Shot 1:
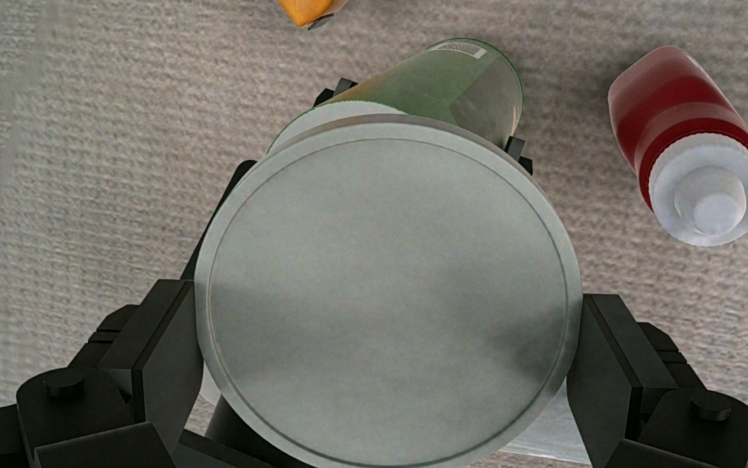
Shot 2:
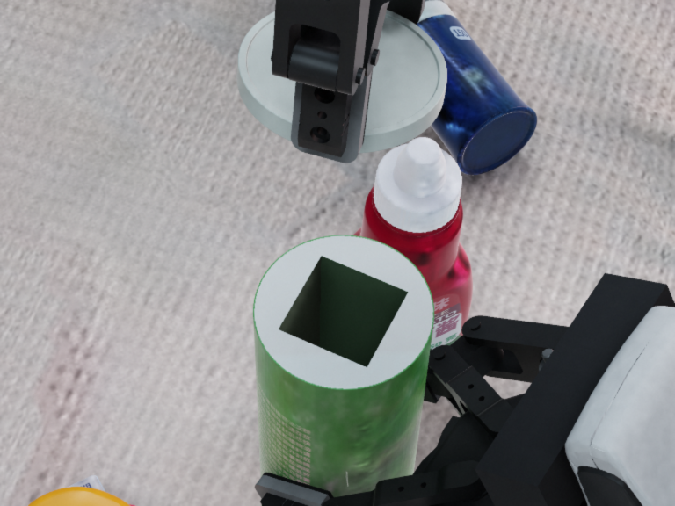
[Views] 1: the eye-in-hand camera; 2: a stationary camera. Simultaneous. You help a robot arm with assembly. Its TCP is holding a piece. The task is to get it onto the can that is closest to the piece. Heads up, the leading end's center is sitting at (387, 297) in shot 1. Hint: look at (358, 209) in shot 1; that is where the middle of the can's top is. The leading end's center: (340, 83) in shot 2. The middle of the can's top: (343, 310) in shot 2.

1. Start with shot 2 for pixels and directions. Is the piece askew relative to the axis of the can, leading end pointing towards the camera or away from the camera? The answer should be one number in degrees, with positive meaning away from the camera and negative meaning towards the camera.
-11
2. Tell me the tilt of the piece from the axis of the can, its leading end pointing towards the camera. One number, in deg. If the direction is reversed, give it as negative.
+11
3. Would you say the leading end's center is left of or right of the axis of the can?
left
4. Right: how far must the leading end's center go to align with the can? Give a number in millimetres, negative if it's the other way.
+5.3
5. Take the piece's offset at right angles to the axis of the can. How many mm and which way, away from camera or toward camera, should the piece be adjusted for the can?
31.5 mm toward the camera.
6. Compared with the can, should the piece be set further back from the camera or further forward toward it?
Further forward
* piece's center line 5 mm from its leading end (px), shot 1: (386, 308)
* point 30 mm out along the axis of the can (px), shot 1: (330, 241)
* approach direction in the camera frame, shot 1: [0.24, -0.31, 0.92]
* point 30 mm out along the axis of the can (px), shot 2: (346, 265)
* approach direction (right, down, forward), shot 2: [-0.03, 0.55, 0.83]
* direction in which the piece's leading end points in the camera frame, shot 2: [-0.09, 0.70, 0.71]
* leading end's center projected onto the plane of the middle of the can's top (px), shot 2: (333, 237)
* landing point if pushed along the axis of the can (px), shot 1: (458, 175)
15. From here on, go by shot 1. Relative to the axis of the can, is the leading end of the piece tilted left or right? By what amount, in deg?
12° left
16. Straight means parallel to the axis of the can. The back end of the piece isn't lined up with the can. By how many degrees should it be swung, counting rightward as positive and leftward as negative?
-12°
